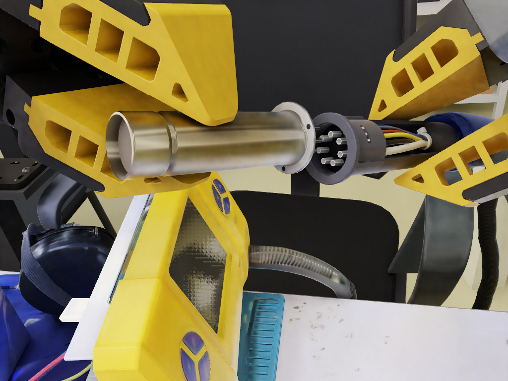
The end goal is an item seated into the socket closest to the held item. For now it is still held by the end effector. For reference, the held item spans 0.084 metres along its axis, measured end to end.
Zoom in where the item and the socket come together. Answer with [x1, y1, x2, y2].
[210, 40, 410, 240]
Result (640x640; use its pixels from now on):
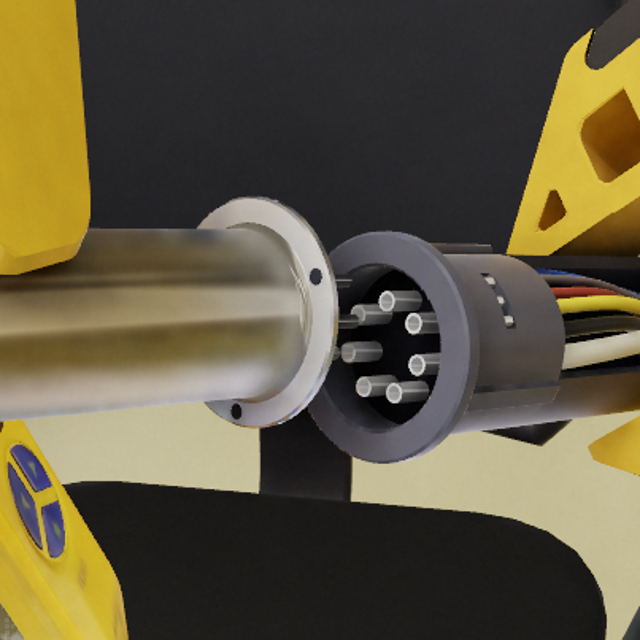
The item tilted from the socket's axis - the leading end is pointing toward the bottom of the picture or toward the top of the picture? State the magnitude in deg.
0 degrees
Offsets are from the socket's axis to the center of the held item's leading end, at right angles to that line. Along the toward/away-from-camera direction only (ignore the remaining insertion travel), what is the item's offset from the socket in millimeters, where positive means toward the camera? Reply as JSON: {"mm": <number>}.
{"mm": -6}
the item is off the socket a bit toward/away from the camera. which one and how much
away, 6 mm
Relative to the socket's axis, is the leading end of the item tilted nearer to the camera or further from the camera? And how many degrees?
Further, 1 degree
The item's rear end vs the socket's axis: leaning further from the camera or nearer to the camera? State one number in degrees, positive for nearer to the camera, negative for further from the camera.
+1
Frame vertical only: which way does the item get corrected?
Toward the bottom
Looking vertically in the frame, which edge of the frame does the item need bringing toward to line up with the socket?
The bottom edge
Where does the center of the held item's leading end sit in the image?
(322, 310)
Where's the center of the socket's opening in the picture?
(374, 348)
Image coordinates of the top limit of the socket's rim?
(371, 265)
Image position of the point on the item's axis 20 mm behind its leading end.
(211, 315)
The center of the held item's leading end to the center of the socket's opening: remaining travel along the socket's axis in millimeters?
3 mm
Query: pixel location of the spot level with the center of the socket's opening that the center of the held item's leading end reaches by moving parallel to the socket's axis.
(337, 309)
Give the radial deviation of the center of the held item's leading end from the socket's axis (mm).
8 mm
